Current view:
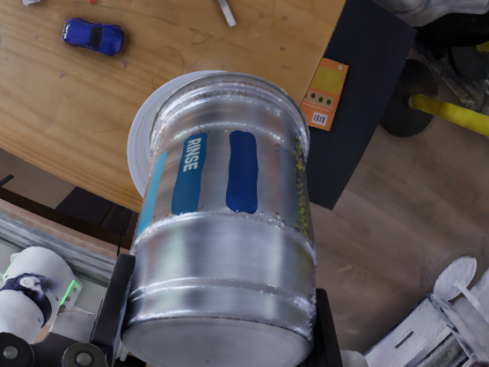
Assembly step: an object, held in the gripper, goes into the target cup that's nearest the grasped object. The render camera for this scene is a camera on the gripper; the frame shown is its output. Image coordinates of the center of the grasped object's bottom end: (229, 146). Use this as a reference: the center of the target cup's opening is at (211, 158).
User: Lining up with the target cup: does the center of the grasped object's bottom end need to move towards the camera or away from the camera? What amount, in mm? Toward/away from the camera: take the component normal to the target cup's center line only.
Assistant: away, 14 mm

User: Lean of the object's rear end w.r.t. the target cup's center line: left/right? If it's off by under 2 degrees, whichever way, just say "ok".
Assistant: left

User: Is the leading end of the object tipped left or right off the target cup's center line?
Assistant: right

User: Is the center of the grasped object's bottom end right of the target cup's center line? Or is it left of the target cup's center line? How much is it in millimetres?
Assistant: right, 12 mm

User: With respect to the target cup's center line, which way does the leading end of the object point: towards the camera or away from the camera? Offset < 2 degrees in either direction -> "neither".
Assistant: towards

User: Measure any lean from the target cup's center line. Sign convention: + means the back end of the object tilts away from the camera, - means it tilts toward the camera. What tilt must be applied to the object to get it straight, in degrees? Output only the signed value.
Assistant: -18

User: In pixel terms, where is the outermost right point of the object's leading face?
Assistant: (309, 145)

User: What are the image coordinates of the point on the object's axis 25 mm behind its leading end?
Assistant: (228, 173)

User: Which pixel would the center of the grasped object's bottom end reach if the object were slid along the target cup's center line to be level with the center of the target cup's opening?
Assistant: (227, 136)

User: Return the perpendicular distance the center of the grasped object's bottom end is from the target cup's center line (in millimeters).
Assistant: 18 mm
